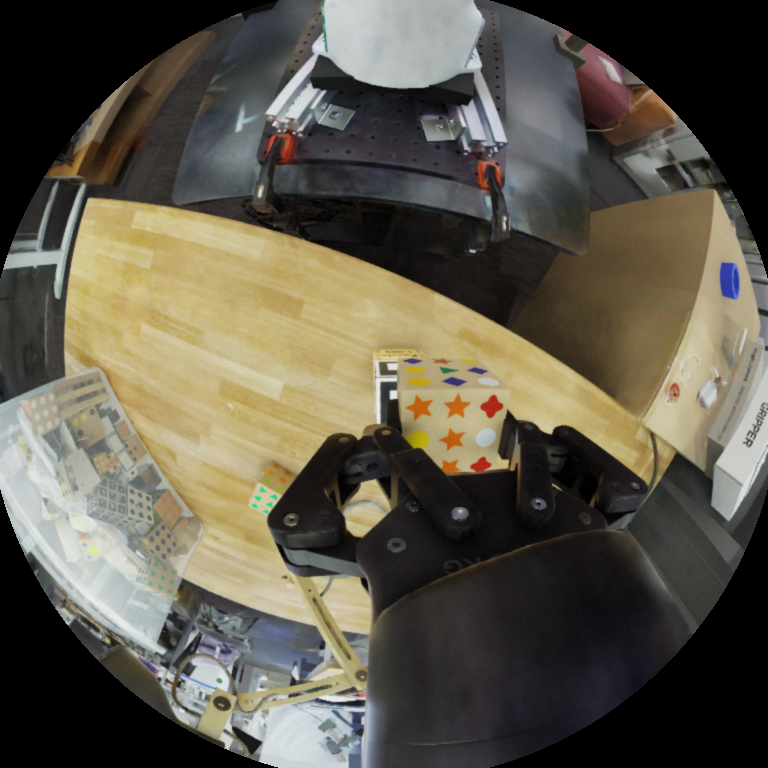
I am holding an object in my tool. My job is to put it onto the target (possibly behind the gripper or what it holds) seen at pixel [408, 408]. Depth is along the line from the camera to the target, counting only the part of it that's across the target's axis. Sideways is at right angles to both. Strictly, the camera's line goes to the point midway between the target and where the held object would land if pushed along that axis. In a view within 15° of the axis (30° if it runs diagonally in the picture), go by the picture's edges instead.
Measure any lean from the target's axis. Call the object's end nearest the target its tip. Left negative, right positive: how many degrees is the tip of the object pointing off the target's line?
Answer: 4°
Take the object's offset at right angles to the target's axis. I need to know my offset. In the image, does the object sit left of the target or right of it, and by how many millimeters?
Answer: Right of it, 23 mm
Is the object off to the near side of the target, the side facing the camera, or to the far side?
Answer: near
